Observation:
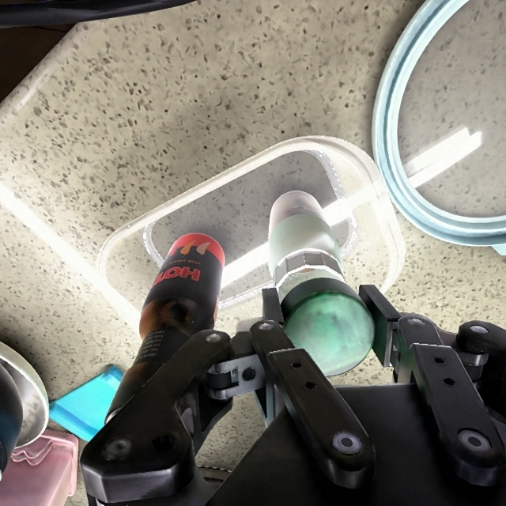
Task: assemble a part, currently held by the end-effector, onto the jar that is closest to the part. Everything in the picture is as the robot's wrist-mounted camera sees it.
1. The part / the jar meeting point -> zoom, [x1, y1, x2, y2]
[200, 240, 370, 410]
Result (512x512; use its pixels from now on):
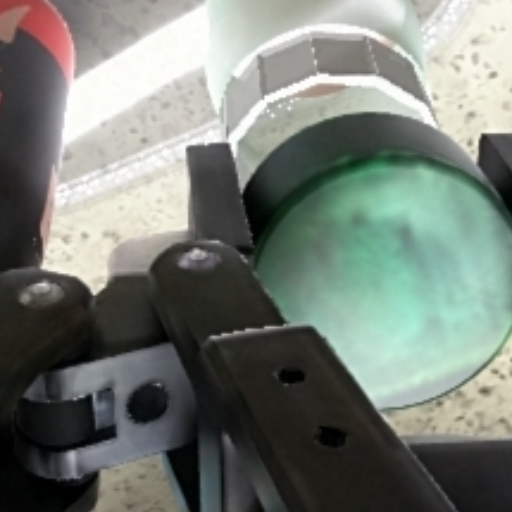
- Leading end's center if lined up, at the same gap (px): (340, 201)
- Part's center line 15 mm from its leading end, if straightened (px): (376, 302)
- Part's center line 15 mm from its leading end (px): (382, 284)
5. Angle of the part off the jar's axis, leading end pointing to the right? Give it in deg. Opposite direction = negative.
-5.1
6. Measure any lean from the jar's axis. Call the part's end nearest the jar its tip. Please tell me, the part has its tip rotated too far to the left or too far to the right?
Too far to the left.
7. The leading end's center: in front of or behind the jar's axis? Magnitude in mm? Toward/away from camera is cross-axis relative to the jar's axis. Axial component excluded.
Behind, 7 mm
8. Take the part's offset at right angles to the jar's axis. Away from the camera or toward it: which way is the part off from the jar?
away
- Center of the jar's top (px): (334, 169)
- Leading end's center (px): (361, 234)
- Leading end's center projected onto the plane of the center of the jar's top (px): (354, 202)
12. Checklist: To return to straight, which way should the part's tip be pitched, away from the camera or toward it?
The tip should be pitched 11.3° toward the camera.
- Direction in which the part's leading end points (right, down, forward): [-0.01, -0.29, 0.96]
